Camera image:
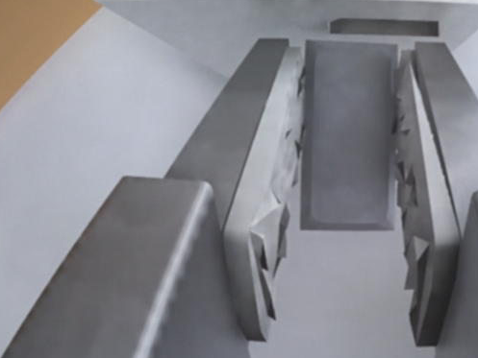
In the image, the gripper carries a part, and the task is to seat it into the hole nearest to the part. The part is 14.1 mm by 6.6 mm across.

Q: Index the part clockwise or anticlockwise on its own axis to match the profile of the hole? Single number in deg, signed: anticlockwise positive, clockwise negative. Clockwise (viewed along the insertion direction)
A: 6.2
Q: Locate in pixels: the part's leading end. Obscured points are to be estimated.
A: [351, 43]
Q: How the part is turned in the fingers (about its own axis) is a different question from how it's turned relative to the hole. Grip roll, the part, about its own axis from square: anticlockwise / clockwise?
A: clockwise
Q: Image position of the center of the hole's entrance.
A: [387, 27]
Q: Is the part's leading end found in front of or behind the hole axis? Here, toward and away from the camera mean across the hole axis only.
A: behind
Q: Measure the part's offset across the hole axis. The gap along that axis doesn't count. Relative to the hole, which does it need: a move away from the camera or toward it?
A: toward
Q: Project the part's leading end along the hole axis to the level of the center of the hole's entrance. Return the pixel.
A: [351, 30]
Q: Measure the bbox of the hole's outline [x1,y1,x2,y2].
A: [328, 18, 448, 36]
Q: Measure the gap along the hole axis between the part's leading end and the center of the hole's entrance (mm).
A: 2.1
